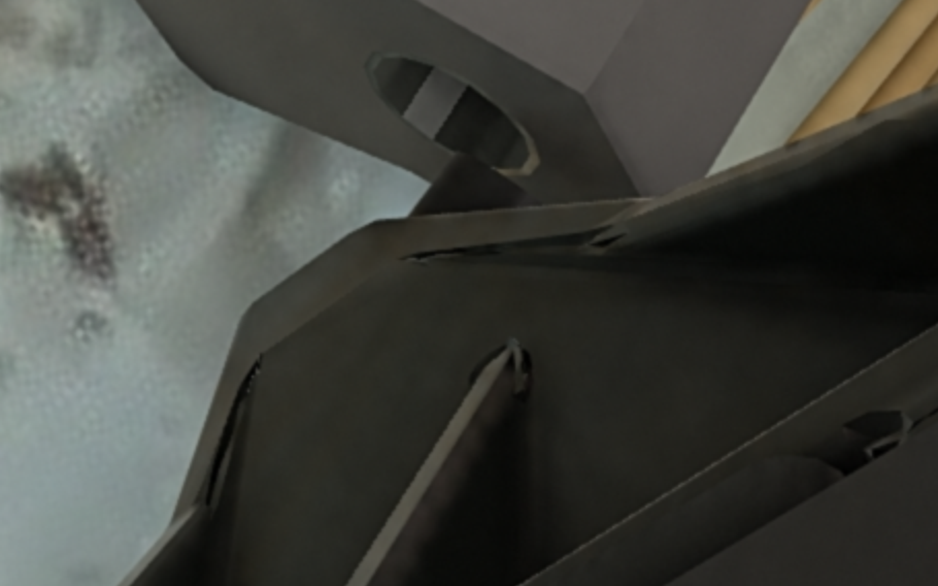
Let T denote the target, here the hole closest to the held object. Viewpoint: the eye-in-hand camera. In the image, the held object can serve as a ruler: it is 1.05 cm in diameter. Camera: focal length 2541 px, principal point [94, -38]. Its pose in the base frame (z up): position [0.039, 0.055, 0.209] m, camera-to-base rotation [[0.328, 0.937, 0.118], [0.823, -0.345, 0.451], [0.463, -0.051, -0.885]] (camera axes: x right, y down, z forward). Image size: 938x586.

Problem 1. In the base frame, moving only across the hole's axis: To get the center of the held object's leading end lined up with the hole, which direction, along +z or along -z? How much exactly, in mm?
6.8 mm -z
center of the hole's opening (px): [450, 113]
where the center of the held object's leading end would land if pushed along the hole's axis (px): [549, 151]
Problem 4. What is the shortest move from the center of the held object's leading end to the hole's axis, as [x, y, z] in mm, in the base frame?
[-3.5, -2.0, -6.8]
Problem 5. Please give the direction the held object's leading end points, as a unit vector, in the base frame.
[-0.51, 0.83, 0.22]
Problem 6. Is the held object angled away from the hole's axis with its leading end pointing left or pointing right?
right
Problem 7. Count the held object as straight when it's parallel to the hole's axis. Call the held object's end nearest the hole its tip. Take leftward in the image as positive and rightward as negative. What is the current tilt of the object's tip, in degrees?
-4.6°
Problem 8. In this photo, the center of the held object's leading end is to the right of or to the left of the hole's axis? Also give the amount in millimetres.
6.9 mm right
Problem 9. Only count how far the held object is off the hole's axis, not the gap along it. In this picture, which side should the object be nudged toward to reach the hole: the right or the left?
It should be nudged toward the left.
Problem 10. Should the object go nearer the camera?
No
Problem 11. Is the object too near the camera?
Yes
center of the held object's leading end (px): [518, 200]
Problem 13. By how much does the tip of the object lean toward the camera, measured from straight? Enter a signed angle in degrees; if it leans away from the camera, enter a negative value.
12.2°
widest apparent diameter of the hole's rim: 180 px
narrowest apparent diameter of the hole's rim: 65 px
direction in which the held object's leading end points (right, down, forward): [0.62, -0.78, 0.12]
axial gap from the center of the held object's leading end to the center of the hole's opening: 4.1 mm
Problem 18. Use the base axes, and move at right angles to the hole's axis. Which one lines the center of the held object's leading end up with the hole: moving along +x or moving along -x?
-x
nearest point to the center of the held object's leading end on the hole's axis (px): [420, 160]
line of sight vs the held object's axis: 81.7°
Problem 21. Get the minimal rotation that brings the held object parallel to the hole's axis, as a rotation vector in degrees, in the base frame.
[-11, -6, -2]
